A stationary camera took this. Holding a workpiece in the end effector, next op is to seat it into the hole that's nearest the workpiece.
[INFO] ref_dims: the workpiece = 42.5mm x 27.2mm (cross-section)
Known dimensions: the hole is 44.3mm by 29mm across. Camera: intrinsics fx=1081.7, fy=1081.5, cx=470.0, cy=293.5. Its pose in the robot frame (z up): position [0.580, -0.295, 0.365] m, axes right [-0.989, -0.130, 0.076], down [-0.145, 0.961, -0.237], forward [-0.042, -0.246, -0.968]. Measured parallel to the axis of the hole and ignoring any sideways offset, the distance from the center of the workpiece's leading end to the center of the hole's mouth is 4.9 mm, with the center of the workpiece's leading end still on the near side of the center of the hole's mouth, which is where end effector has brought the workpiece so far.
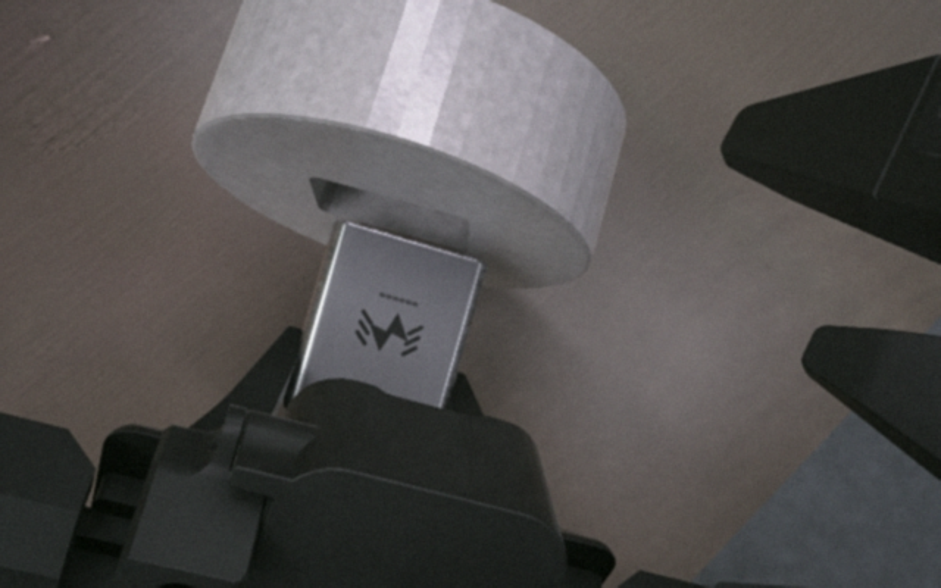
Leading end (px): [409, 241]
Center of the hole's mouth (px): [390, 214]
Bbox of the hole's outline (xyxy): [307, 174, 470, 251]
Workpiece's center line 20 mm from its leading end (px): [389, 311]
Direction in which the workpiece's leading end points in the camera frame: [0.28, -0.96, 0.01]
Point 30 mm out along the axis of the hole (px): [358, 317]
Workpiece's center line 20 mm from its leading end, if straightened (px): [388, 309]
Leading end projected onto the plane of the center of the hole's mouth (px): [414, 225]
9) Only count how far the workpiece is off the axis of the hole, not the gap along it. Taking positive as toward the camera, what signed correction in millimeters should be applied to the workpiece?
+2.7 mm
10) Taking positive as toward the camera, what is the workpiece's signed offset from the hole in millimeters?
-2.7 mm
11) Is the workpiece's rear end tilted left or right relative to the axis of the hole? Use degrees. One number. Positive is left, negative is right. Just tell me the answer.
-1
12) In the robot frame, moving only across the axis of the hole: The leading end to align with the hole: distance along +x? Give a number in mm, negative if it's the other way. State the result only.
6.8
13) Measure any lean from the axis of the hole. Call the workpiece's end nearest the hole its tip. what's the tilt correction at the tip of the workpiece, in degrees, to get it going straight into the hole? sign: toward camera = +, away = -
-14°
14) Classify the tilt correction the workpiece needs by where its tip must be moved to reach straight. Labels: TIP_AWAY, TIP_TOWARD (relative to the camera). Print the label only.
TIP_AWAY
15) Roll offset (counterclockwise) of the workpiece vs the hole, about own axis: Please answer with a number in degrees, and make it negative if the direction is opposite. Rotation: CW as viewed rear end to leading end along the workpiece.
-12
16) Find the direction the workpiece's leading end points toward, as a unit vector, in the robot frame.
[-0.13, -0.96, 0.24]
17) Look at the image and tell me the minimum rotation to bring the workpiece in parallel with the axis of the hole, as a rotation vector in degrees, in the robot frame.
[14, -2, 0]
